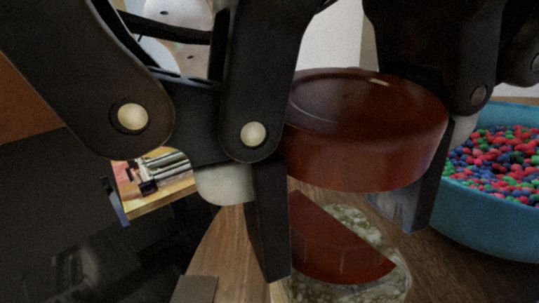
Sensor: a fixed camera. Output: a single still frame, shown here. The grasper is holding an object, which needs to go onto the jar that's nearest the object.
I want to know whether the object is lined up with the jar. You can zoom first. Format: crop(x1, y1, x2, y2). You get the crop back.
crop(200, 13, 490, 303)
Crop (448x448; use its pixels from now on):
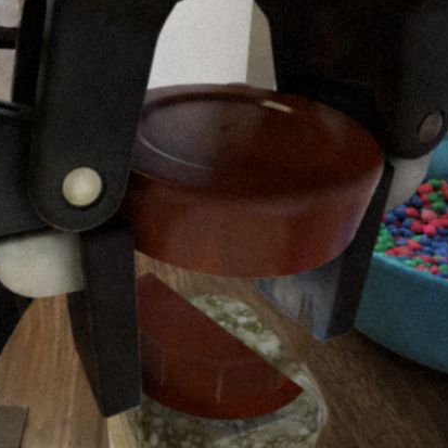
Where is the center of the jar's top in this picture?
(209, 289)
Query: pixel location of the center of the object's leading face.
(215, 189)
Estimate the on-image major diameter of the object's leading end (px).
269
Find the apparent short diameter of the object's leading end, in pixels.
139
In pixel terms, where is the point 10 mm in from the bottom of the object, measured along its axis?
(225, 137)
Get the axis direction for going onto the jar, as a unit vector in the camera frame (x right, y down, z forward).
[0.06, 0.87, 0.49]
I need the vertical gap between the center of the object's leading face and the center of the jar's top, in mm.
22.4
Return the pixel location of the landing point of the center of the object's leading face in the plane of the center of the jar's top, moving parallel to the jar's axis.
(207, 288)
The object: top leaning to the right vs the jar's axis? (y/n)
Yes
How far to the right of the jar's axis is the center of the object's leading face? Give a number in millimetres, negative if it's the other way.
-0.5
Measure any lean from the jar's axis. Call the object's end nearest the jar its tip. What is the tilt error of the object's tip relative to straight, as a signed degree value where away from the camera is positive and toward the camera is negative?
+5.1°
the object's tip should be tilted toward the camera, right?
yes
